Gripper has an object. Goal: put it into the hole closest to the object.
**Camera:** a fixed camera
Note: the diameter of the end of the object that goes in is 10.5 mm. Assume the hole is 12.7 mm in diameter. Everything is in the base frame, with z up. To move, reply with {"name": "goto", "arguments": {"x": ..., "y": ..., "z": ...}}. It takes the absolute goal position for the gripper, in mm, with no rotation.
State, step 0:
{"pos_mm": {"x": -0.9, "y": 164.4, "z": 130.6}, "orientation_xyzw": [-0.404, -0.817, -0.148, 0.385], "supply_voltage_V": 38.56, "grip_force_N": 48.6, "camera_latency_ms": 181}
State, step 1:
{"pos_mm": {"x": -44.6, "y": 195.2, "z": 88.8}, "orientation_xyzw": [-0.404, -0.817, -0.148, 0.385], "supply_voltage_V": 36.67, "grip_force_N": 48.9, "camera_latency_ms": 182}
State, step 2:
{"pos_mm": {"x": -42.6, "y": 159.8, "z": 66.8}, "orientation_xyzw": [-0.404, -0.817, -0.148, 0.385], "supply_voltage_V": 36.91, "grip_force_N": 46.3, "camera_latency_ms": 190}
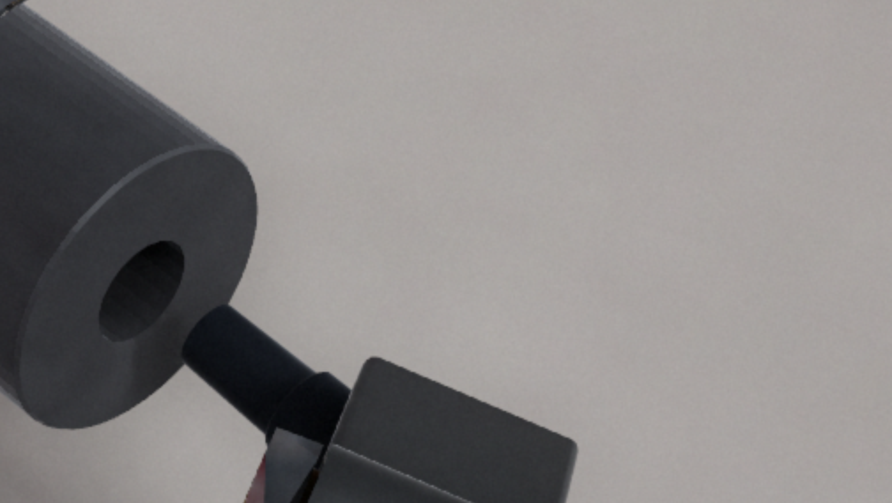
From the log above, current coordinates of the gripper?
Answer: {"x": -42.6, "y": 159.8, "z": 66.8}
